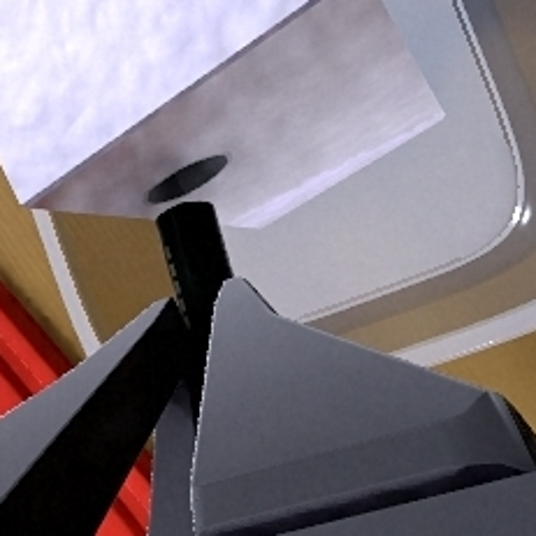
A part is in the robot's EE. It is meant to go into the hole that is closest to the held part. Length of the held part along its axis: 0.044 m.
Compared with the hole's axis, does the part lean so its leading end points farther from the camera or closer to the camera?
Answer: Farther
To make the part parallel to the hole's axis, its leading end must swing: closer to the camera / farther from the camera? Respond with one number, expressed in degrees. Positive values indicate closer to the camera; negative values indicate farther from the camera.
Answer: 5
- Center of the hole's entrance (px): [187, 180]
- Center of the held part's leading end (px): [182, 205]
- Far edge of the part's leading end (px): [186, 214]
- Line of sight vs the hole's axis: 74°
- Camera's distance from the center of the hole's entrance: 13.3 cm
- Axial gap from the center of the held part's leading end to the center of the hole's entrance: 3.3 mm
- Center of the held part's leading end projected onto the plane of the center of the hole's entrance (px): [173, 188]
